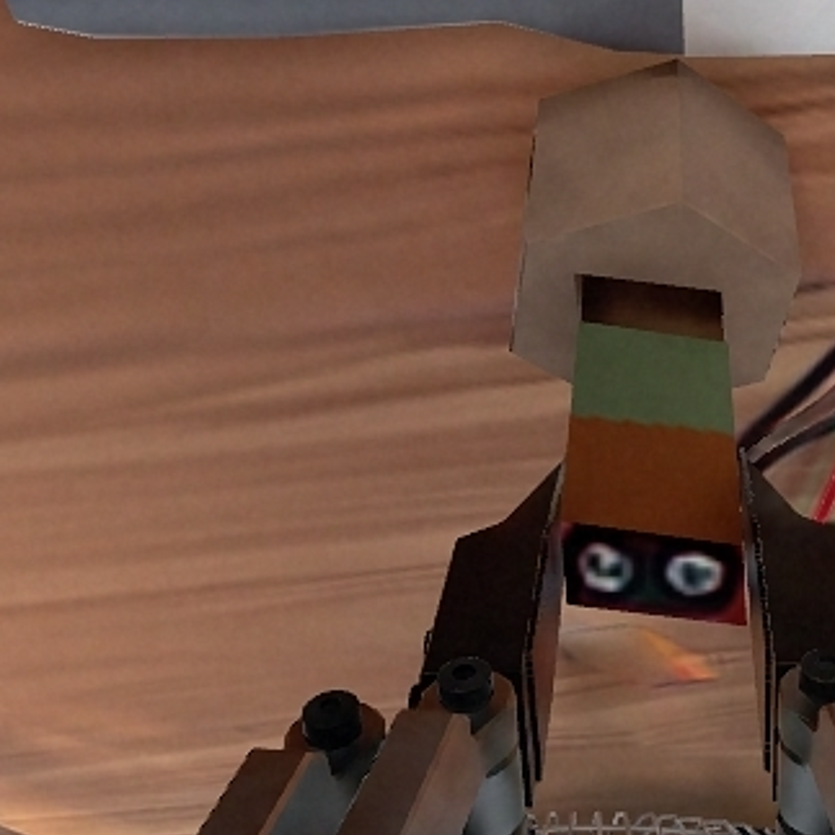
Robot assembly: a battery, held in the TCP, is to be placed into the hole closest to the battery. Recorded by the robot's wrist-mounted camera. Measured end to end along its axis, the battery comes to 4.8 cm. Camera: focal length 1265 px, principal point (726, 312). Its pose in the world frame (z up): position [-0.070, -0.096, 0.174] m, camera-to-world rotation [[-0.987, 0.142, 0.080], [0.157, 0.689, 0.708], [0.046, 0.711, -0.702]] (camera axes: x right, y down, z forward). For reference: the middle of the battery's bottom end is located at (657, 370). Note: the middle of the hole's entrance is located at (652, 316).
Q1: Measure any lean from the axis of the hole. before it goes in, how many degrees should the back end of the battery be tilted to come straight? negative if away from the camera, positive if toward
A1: -11°
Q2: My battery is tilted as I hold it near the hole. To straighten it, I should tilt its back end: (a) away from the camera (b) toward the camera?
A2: a
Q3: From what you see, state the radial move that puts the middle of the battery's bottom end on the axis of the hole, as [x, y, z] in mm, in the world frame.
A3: [0.8, -0.2, 0.0]
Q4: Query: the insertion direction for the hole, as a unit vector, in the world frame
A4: [0.00, 0.00, -1.00]
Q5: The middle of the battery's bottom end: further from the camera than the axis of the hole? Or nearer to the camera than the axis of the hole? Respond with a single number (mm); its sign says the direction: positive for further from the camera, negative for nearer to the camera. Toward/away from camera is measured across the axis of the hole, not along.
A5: 0
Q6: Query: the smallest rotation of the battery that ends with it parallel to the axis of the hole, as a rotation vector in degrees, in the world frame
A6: [-11, 1, 0]
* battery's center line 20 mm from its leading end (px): (657, 446)
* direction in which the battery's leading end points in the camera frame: [-0.04, -0.57, 0.82]
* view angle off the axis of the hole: 45°
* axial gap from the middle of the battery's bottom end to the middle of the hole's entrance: 13 mm
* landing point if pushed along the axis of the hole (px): (657, 317)
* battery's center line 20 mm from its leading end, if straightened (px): (658, 462)
